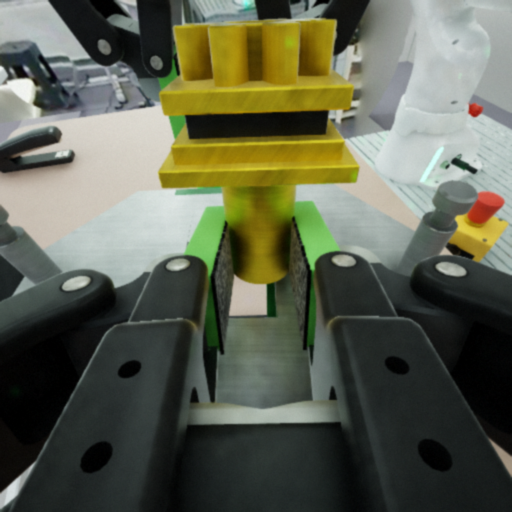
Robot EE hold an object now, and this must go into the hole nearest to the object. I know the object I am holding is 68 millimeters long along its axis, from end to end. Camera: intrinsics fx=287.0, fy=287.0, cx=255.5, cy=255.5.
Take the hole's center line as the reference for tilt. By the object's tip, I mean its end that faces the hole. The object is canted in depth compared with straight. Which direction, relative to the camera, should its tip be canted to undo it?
Away from the camera
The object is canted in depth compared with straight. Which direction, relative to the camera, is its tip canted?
Toward the camera
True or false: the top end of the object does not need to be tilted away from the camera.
True
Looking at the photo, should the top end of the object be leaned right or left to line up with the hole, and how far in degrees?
Left, 2°
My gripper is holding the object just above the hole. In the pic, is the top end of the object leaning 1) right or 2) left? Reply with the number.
1
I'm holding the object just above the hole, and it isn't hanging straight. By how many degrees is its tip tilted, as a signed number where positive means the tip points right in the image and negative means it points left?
-2°
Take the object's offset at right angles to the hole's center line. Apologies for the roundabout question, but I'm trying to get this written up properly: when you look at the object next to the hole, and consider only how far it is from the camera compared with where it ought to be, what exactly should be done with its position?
Move it farther from the camera
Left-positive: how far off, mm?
-13 mm
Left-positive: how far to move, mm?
13 mm
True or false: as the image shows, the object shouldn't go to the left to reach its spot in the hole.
False
